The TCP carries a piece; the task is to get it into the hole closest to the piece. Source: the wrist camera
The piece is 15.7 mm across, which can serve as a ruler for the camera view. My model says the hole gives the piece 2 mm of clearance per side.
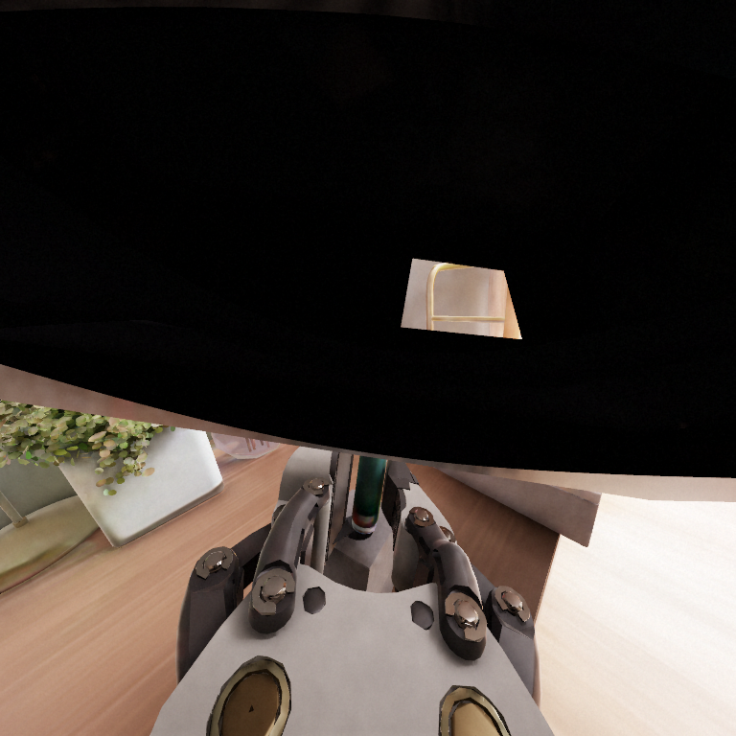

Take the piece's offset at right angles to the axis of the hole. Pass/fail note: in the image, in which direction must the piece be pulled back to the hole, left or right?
Left

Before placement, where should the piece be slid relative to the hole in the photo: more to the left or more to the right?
It should be slid more to the left.

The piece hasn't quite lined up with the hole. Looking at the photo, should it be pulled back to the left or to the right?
It should be pulled back to the left.

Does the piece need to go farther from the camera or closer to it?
Farther from the camera, by 2.1 mm.

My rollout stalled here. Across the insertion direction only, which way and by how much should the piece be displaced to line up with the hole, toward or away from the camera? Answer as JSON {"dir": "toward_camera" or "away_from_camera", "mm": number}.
{"dir": "away_from_camera", "mm": 2.1}

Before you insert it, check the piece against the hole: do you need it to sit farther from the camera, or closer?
Farther
